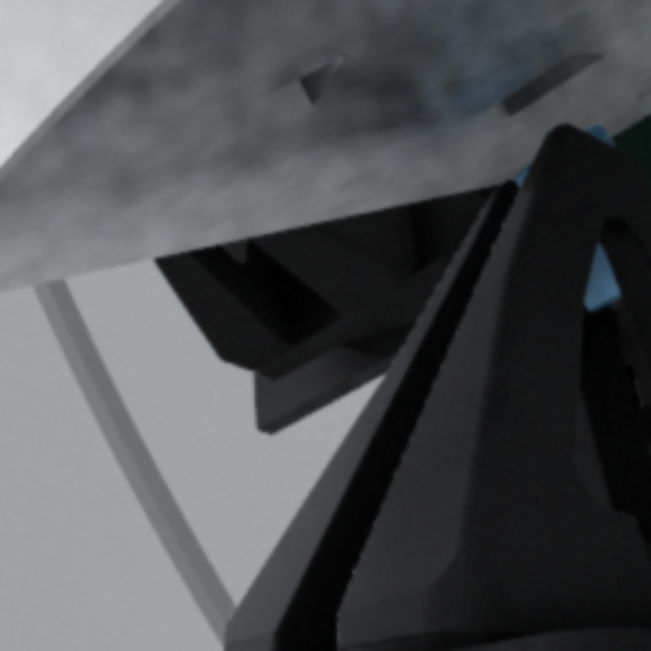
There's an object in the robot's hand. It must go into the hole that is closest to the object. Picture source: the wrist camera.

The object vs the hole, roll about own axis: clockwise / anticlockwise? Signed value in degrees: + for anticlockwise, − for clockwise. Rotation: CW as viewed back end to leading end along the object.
27

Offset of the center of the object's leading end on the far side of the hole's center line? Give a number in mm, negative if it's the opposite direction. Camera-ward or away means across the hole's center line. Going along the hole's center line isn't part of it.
1

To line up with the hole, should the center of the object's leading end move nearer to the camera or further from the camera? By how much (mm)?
nearer, 1 mm

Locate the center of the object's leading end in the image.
x=554, y=148

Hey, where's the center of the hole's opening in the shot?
x=540, y=86

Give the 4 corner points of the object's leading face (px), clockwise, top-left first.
x=508, y=177, x=558, y=135, x=601, y=119, x=549, y=161

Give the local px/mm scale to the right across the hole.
6.8

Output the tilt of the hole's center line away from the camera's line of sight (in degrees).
78 degrees

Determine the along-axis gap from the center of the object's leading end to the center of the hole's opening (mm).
9 mm

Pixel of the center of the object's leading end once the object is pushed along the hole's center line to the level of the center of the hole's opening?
x=525, y=96
